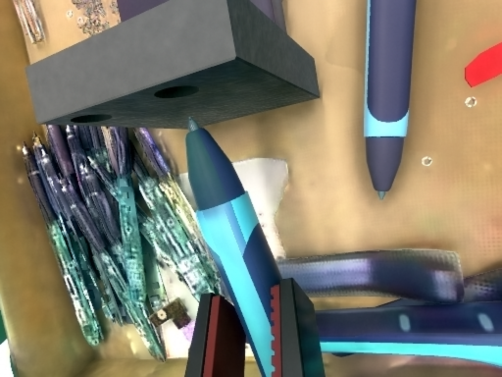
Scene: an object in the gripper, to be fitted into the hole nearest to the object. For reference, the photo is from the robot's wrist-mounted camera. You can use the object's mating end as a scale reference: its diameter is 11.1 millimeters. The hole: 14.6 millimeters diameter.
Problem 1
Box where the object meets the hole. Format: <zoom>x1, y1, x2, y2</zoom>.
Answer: <zoom>100, 10, 300, 210</zoom>
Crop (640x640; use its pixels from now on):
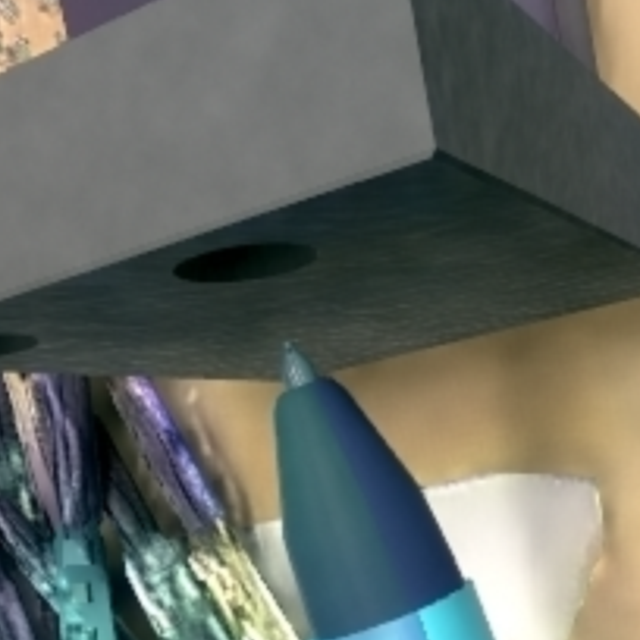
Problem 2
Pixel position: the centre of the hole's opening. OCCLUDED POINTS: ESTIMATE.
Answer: [247, 263]
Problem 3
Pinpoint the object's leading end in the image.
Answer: [287, 342]
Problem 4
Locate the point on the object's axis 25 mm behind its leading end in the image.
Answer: [366, 559]
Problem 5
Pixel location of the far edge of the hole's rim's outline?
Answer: [251, 280]
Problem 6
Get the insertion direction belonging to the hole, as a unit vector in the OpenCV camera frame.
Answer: [-0.17, -0.98, -0.08]
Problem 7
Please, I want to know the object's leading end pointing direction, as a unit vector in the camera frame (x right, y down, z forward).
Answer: [-0.33, -0.94, -0.11]
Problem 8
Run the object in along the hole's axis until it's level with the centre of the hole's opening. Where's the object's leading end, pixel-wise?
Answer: [274, 275]
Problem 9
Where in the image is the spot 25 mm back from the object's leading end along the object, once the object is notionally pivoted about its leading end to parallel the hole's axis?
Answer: [328, 569]
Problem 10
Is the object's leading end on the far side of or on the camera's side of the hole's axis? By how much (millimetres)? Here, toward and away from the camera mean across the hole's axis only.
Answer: Far side, 7 mm
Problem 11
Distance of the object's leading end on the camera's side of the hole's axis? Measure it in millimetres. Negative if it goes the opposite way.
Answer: -7
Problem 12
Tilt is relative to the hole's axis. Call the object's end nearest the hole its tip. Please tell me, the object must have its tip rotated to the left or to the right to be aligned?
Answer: To the right.
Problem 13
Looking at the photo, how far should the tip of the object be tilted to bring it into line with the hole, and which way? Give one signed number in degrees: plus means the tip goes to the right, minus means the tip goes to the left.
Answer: 10°
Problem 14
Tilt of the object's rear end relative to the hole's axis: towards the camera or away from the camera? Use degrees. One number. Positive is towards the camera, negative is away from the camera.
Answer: 0
